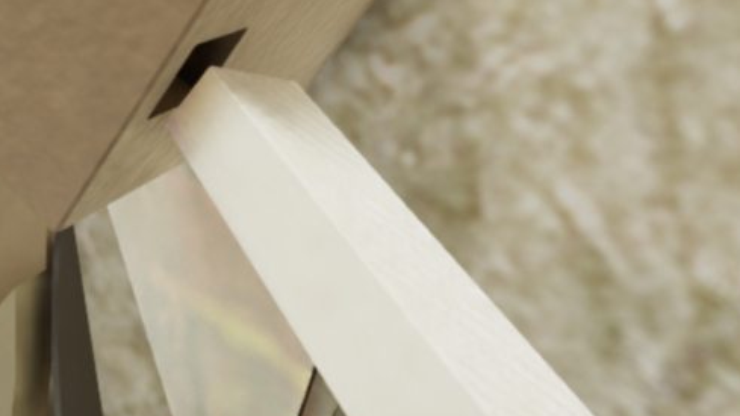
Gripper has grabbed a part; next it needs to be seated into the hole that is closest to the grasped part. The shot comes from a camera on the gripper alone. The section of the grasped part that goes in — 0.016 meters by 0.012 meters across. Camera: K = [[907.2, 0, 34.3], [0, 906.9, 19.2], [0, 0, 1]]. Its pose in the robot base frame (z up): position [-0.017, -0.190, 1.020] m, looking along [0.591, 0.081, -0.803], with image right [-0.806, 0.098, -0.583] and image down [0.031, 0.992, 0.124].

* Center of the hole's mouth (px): (199, 72)
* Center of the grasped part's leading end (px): (229, 100)
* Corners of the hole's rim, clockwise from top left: (195, 44), (249, 26), (202, 95), (146, 120)
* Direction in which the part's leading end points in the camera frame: [-0.33, -0.60, 0.72]
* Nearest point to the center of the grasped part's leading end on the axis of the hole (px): (231, 98)
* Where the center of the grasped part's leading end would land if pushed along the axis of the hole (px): (197, 74)

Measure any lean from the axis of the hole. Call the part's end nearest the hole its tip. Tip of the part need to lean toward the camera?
Yes

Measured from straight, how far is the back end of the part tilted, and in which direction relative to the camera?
25°, toward the camera

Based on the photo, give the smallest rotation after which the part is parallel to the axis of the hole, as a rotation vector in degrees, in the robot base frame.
[-17, -21, 1]

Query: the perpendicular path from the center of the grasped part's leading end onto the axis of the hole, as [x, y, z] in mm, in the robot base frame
[-0.2, -0.3, -0.1]

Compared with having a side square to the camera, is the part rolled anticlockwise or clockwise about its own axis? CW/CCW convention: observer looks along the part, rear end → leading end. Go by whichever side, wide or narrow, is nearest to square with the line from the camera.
Anticlockwise

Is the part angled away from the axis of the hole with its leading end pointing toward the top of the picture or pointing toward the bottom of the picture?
Up

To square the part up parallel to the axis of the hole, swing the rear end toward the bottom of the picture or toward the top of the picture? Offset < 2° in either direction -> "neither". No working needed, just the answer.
Up

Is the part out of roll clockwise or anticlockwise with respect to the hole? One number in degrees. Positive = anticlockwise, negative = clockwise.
0
